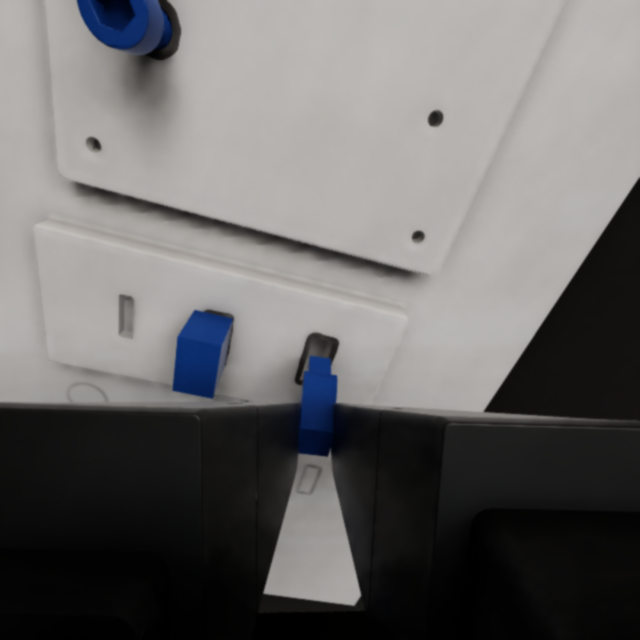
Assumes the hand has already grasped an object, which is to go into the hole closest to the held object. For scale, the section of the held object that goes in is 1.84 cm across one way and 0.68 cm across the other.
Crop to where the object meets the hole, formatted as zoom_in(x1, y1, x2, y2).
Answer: zoom_in(230, 280, 430, 480)
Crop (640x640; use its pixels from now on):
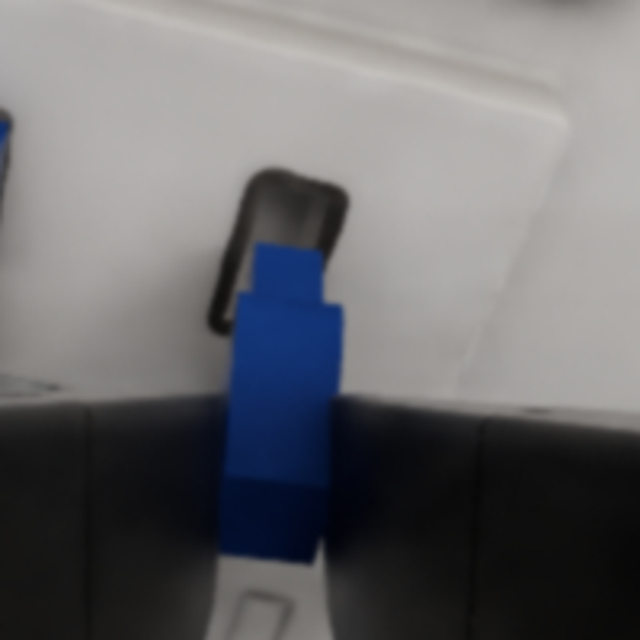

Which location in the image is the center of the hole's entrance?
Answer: [276, 262]

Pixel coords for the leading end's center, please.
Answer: [273, 317]

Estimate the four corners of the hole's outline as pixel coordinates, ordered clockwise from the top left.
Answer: [266, 182], [334, 198], [285, 336], [221, 322]

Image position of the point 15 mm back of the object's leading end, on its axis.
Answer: [271, 422]

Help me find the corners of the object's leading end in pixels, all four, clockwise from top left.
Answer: [255, 241], [322, 251], [291, 386], [228, 379]

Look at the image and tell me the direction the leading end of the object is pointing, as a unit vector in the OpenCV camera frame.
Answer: [0.00, -0.51, 0.86]

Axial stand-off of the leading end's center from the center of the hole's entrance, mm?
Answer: 8.7 mm

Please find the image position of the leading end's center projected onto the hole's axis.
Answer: [275, 313]

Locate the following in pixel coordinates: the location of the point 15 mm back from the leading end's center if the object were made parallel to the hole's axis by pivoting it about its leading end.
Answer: [272, 420]

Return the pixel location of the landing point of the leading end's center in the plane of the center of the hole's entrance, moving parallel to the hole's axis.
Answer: [274, 267]

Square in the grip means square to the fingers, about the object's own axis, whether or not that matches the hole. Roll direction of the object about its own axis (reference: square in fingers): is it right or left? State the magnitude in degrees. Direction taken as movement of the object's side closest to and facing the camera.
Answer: right, 8°

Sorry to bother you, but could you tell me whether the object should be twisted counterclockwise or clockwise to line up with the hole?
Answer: Clockwise

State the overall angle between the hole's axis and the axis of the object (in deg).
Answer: 1°
